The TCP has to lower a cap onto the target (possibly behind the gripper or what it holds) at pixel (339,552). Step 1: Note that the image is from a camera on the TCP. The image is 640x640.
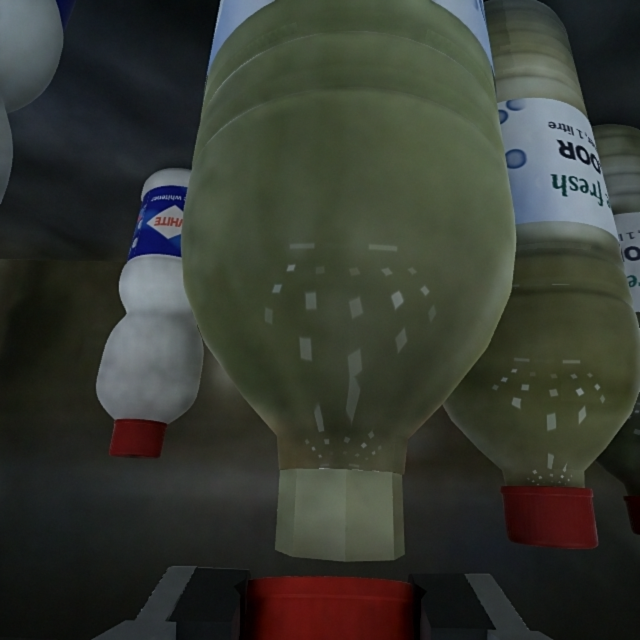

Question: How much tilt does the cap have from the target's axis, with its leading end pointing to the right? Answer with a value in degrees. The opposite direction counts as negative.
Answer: -1

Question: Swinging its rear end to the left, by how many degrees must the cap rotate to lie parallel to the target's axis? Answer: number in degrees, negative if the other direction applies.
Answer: 1

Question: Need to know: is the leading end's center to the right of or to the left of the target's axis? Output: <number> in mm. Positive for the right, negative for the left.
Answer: -2

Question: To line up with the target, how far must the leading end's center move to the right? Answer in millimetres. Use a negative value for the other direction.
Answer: 2

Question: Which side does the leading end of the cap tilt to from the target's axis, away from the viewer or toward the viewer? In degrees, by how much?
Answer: away, 13°

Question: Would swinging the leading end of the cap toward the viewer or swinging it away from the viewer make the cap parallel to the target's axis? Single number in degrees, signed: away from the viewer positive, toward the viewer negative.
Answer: -13
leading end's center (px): [329, 583]
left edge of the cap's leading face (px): [247, 582]
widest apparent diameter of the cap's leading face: 167 px
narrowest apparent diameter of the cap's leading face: 13 px
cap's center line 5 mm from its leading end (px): [328, 616]
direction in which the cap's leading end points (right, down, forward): [0.02, -0.82, 0.58]
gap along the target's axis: 5 mm
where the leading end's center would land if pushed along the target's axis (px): [329, 553]
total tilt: 13°
